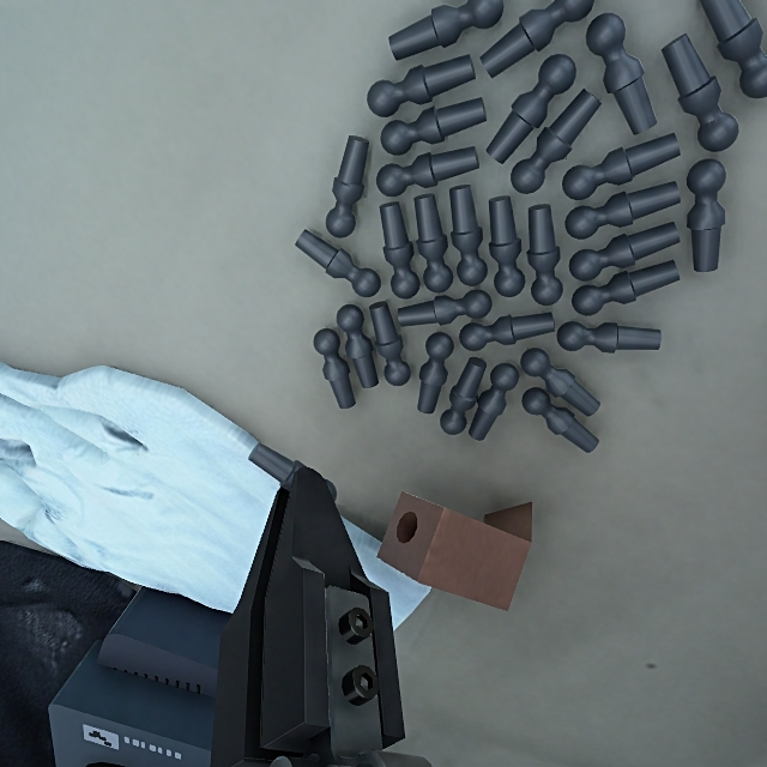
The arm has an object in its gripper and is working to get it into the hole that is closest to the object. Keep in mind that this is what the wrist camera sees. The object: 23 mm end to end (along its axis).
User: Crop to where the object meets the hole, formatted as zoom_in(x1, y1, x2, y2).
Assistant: zoom_in(180, 360, 460, 640)
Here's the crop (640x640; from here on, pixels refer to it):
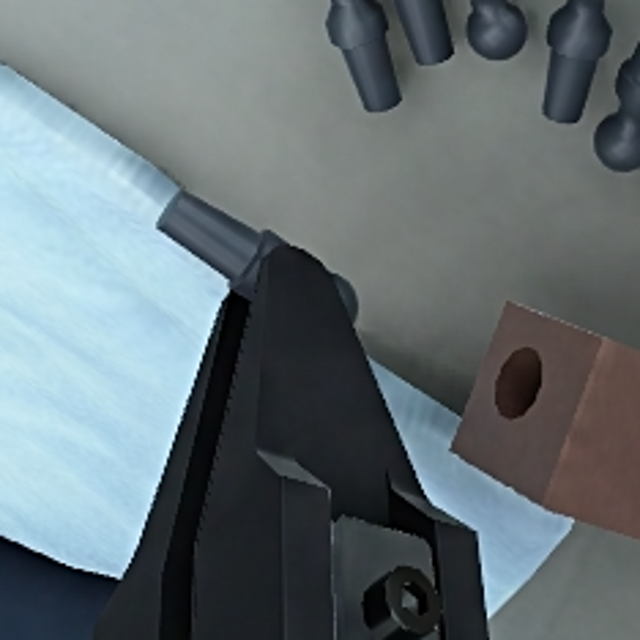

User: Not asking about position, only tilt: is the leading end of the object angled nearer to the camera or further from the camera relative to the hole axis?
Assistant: Nearer

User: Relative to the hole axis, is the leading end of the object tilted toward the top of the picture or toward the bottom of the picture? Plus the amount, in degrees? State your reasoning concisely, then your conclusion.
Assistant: Leading end at [352, 324]
20 mm back along its center line: [194, 224]
If it were straight, that would be at [185, 262]
The difference has a component of 39.0 px toward the top of the picture
At about 10.2 px/mm, that's 39.0 / 10.2 = 3.8 mm
Its rear end leans asin(3.8 / 20) = 11° that way, so its leading end points toward the bottom of the picture
=> 11 deg down

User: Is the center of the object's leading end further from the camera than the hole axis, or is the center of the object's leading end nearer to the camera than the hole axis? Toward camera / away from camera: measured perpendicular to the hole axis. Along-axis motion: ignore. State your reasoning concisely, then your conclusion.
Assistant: Leading end at [352, 324], hole at [518, 383]
Gap along the axis ≈ 21.0 mm
Pushed straight in, it lands at [505, 380]
Its miss has a component of 12.6 px further from the camera
Scale that way ≈ 5.26 px/mm
Offset = 12.6 / 5.26 = 2.4 mm
=> Further
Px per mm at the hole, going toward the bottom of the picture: 9.2
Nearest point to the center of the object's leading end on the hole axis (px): [363, 325]
